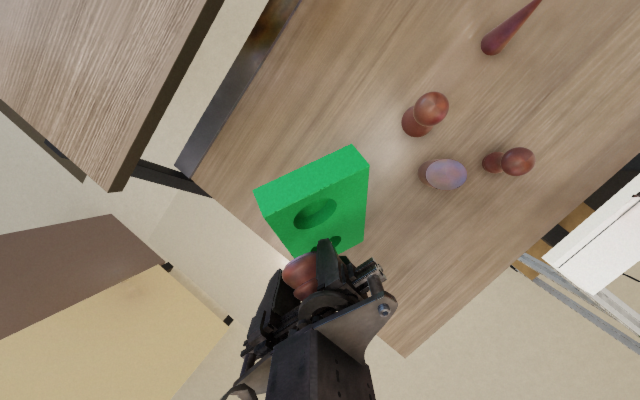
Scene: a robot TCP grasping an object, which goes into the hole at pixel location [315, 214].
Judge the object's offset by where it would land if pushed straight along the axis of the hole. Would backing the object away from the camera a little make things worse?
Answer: Yes
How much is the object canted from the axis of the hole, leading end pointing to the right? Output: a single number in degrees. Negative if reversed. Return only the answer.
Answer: +1
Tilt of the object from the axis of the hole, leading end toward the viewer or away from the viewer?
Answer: Toward
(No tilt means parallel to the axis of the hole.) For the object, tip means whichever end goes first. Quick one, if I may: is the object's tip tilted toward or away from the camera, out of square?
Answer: Toward
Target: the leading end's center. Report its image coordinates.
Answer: (301, 260)
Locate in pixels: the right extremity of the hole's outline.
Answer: (336, 203)
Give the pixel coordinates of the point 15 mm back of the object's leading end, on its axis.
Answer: (310, 280)
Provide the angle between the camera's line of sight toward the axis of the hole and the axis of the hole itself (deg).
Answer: 62
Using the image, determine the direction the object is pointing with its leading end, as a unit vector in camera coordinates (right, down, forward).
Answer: [-0.43, -0.78, 0.45]
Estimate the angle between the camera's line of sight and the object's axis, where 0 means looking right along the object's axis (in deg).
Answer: 74
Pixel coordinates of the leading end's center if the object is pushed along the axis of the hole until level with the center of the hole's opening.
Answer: (289, 234)
